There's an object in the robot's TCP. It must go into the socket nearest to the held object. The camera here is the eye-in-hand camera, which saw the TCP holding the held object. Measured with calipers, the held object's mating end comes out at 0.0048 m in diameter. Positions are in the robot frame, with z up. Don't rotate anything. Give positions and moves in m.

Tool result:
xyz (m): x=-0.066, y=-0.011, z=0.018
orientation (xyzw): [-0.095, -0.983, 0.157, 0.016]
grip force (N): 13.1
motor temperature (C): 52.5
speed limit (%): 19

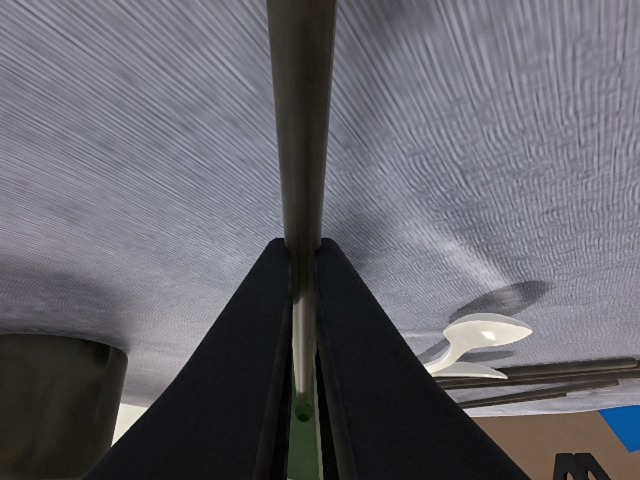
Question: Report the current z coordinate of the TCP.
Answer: 0.018

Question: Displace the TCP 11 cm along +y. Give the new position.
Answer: x=-0.066, y=0.099, z=0.018
